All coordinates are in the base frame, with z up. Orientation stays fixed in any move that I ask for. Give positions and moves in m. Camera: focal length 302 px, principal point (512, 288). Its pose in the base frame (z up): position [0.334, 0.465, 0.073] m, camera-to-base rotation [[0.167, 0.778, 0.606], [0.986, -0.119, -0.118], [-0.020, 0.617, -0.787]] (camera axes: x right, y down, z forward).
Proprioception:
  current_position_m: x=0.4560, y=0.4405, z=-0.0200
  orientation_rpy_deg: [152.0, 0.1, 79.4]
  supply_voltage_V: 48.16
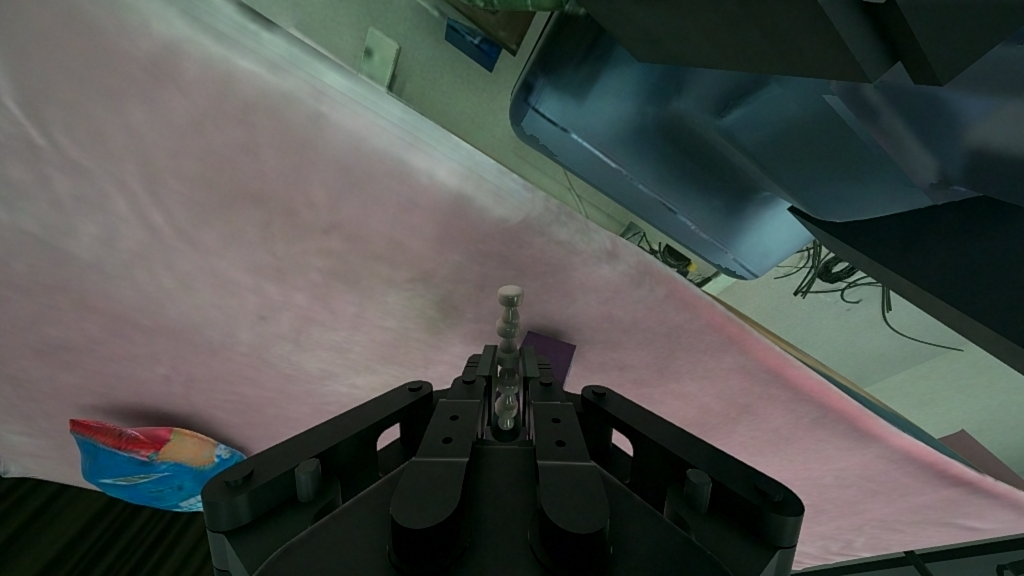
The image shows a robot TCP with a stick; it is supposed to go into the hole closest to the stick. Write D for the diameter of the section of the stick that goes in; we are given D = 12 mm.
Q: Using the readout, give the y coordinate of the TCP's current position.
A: 0.4405
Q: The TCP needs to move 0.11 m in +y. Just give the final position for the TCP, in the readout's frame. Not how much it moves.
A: x=0.4560, y=0.5505, z=-0.0200
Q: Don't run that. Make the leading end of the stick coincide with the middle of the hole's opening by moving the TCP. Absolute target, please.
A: x=0.4591, y=0.4397, z=-0.0202
